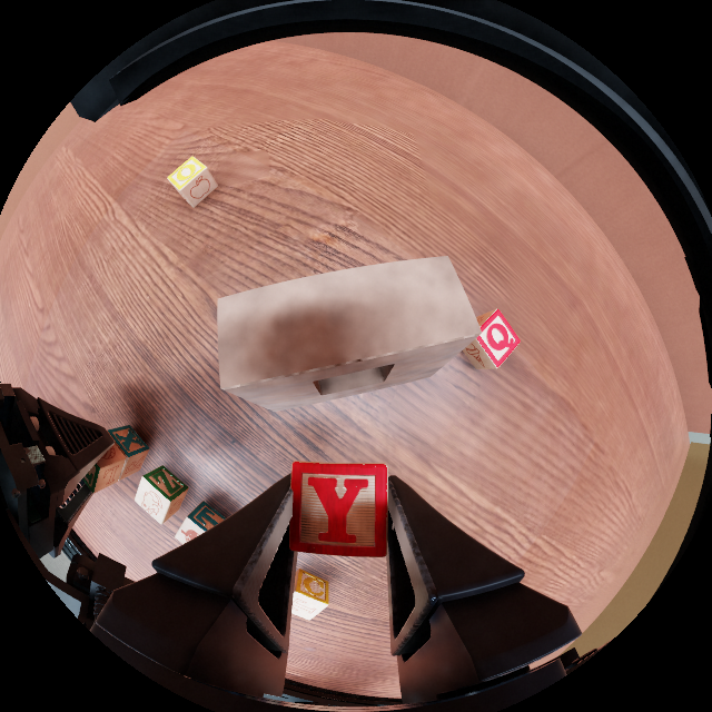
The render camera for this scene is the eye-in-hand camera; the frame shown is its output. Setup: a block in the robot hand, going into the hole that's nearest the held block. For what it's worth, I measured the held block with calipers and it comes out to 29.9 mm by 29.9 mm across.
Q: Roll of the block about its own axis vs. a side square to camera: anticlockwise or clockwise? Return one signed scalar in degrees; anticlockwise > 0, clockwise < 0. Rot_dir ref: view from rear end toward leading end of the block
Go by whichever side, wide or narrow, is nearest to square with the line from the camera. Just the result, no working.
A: +8.0
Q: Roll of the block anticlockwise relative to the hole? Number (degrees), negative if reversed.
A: +6.2
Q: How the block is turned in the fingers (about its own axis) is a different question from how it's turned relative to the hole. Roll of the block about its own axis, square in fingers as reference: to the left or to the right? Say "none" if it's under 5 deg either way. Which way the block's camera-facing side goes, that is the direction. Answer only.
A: Left
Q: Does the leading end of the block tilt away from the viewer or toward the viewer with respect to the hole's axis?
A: Away
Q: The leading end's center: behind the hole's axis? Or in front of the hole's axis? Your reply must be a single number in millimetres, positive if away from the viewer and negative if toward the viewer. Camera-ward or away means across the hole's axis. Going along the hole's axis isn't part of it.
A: -11.9
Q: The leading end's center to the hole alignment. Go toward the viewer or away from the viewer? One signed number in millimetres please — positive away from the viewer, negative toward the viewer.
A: +11.9
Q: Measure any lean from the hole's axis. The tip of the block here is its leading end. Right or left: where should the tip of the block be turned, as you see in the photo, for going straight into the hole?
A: left
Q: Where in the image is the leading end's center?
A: (344, 464)
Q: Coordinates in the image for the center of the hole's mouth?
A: (353, 381)
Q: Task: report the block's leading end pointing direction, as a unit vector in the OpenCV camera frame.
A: [0.01, -0.90, 0.44]
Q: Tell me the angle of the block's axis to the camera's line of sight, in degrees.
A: 87.8
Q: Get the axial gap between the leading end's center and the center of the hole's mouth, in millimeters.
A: 31.3
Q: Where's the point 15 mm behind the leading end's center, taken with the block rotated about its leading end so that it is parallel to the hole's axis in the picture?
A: (354, 503)
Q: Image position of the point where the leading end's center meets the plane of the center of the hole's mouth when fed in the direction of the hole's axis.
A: (326, 381)
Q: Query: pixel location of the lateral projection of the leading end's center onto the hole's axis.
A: (371, 455)
